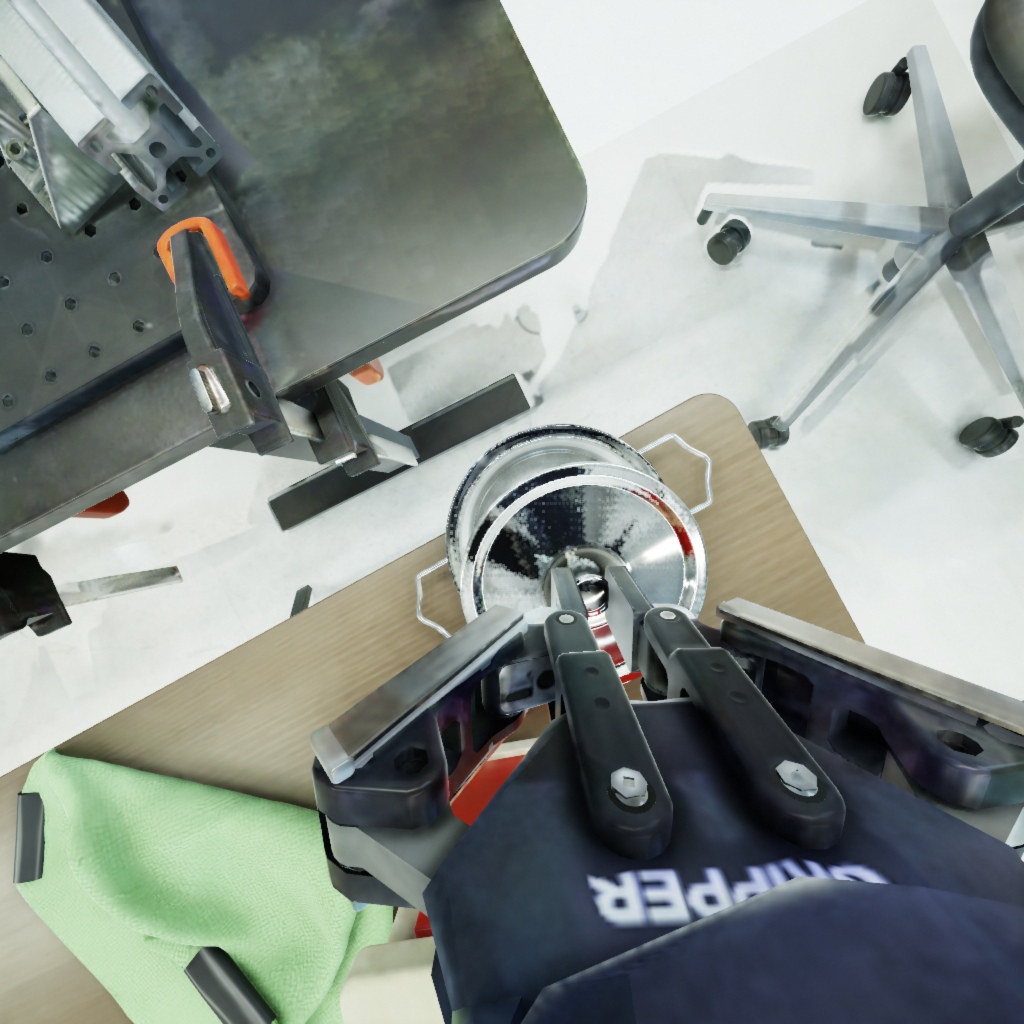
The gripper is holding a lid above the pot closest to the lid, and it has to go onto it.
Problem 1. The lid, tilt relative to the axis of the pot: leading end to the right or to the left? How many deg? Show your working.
Leading end at (583, 583)
10 mm back along its center line: (589, 594)
If it were straight, that would be at (586, 588)
The difference has a component of 2.6 px to the right
At about 2.71 px/mm, that's 2.6 / 2.71 = 1.0 mm
Its rear end leans asin(1.0 / 10) = 6° that way, so its leading end points to the left
Answer: left, 6°
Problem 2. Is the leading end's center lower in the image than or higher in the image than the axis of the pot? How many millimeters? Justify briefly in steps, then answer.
Leading end at (583, 583), pot at (560, 540)
Gap along the axis ≈ 14.8 mm
Pushed straight on, it lands at (580, 576)
Its miss has a component of 35.9 px toward the bottom of the picture
Scale that way ≈ 2.33 px/mm
Offset = 35.9 / 2.33 = 15.4 mm
Answer: lower, 15.4 mm
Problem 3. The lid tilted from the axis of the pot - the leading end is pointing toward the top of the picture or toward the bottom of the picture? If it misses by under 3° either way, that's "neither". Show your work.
Leading end at (583, 583)
10 mm back along its center line: (589, 594)
If it were straight, that would be at (586, 588)
The difference has a component of 6.4 px toward the bottom of the picture
At about 2.67 px/mm, that's 6.4 / 2.67 = 2.4 mm
Its rear end leans asin(2.4 / 10) = 14° that way, so its leading end points toward the top of the picture
Answer: up
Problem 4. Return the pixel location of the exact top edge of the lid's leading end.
(590, 460)
